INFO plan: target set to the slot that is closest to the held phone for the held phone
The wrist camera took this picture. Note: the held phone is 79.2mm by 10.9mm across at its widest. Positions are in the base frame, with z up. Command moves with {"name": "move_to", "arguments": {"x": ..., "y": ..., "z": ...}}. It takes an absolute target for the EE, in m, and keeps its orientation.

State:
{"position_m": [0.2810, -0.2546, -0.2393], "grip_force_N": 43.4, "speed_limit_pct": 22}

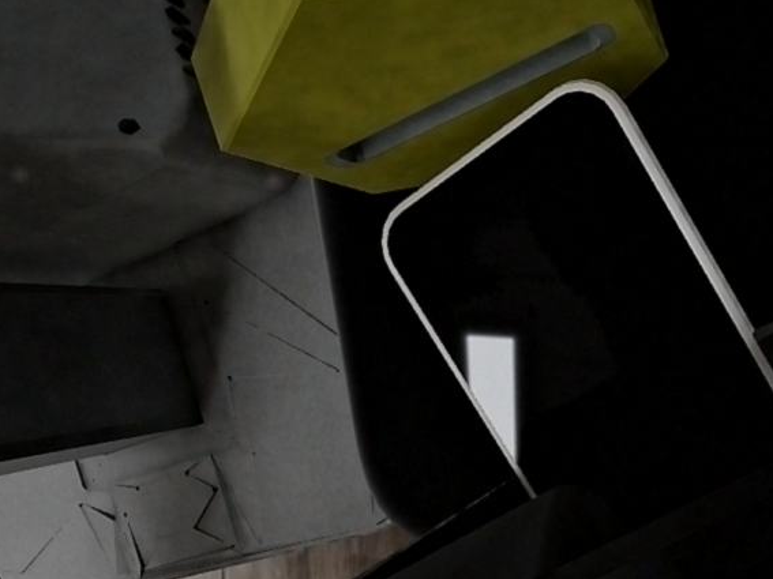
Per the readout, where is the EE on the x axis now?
0.2810 m

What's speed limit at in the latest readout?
22%
